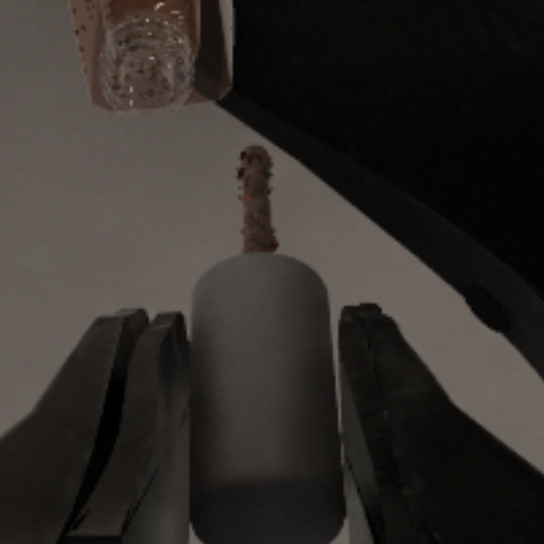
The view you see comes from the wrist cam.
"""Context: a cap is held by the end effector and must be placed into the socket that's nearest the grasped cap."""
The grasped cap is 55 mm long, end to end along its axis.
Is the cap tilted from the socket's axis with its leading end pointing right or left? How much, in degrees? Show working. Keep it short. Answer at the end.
Leading end at (254, 154)
50 mm back along its center line: (266, 490)
If it were straight, that would be at (258, 499)
The difference has a component of 7.2 px right
At about 10.5 px/mm, that's 7.2 / 10.5 = 0.7 mm
Its rear end leans asin(0.7 / 50) = 1° that way, so its leading end points left
So: 1° left
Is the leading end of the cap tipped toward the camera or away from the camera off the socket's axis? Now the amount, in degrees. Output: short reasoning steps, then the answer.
If it were straight, the cap would be seen about 41° from end-on
It's seen about 40° from end-on
Its rear end leans 41 - 40 = 1° toward the camera, so its leading end points away from the camera
So: 1° away
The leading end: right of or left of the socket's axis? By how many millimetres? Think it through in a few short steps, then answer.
Leading end at (254, 154), socket at (145, 89)
Gap along the axis ≈ 8.0 mm
Pushed straight in, it lands at (253, 112)
Its miss has a component of 109.4 px right
Scale that way ≈ 8.08 px/mm
Offset = 109.4 / 8.08 = 13.5 mm
So: 13.5 mm right
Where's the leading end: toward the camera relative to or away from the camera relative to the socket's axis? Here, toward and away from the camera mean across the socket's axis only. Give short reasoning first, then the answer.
Leading end at (254, 154), socket at (145, 89)
Gap along the axis ≈ 8.0 mm
Pushed straight in, it lands at (253, 112)
Its miss has a component of 18.9 px away from the camera
Scale that way ≈ 6.3 px/mm
Offset = 18.9 / 6.3 = 3.0 mm
So: Away
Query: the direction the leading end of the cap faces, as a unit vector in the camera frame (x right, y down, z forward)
[-0.06, -0.64, 0.76]
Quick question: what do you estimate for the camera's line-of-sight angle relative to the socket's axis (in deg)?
39
